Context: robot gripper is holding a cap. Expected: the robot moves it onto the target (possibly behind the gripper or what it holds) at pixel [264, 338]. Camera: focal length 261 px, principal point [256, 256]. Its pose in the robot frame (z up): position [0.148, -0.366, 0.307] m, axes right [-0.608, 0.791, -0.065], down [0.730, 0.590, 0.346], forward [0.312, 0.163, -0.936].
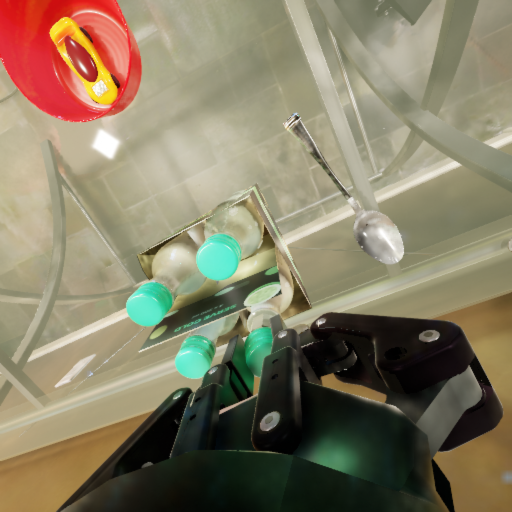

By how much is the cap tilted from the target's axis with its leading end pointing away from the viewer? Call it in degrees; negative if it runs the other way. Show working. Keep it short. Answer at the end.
Leading end at [264, 344]
10 mm back along its center line: [266, 354]
If it were straight, that would be at [263, 355]
The difference has a component of 1.0 px toward the viewer
At about 1.34 px/mm, that's 1.0 / 1.34 = 0.7 mm
Its tail end leans asin(0.7 / 10) = 4° that way, so its leading end points away from the viewer
So: 4

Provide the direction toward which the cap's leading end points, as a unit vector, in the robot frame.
[0.15, -0.08, -0.99]

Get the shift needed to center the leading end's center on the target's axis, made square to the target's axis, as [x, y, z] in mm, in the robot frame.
[-0.4, -0.3, 0.0]

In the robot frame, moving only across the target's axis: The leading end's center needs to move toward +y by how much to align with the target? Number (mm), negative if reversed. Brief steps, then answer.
Move to the right ≈ 0.0 mm, along [-0.58, 0.81, 0.00]
Move away from the viewer ≈ -0.5 mm, along [0.81, 0.58, 0.00]
y: 0.0 × 0.81 + -0.5 × 0.58 = -0.3 mm
So: -0.3

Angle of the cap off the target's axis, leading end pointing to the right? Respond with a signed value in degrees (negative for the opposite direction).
-9

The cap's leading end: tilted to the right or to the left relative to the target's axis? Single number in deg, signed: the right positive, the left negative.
-9
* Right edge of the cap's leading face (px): [283, 343]
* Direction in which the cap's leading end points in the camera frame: [-0.09, -0.28, 0.96]
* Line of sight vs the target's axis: 38°
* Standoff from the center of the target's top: 5.1 mm
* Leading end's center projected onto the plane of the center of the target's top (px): [264, 339]
